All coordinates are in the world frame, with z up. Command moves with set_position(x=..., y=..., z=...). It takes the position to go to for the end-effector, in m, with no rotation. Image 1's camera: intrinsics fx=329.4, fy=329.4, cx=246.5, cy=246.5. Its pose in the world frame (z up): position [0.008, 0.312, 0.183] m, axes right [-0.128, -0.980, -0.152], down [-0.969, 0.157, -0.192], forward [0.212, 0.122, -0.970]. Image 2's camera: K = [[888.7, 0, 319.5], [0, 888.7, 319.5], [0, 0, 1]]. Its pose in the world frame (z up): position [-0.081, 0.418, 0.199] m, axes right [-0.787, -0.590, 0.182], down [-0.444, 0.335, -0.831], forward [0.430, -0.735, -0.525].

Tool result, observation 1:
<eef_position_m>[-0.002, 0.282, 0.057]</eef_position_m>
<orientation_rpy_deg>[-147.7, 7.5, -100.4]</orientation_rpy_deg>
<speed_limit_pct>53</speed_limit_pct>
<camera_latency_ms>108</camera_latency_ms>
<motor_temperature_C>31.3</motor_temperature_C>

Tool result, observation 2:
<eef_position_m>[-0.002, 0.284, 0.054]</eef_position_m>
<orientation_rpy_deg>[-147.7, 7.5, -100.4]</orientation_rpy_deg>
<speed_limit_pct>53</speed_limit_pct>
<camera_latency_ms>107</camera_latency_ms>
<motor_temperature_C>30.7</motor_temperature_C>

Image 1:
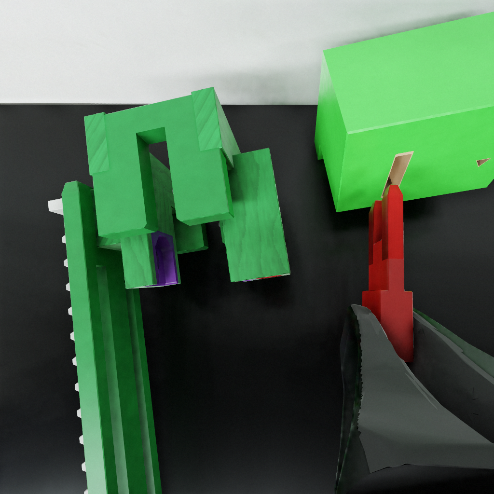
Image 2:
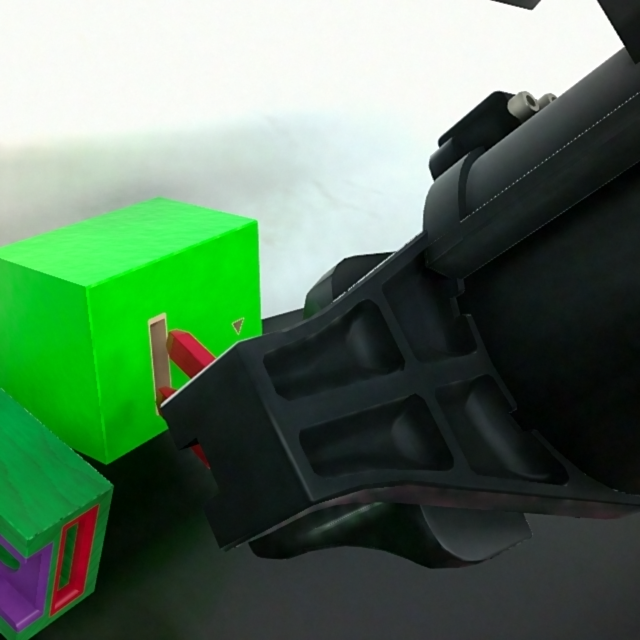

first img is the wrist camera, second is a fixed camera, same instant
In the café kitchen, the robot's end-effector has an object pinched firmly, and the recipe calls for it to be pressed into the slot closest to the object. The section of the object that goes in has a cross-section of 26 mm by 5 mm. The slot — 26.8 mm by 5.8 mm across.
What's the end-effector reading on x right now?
-0.002
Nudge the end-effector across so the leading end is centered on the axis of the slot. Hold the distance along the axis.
set_position(x=-0.004, y=0.275, z=0.047)
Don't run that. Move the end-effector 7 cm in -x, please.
set_position(x=-0.072, y=0.284, z=0.054)
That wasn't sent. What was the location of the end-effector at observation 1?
[-0.002, 0.282, 0.057]
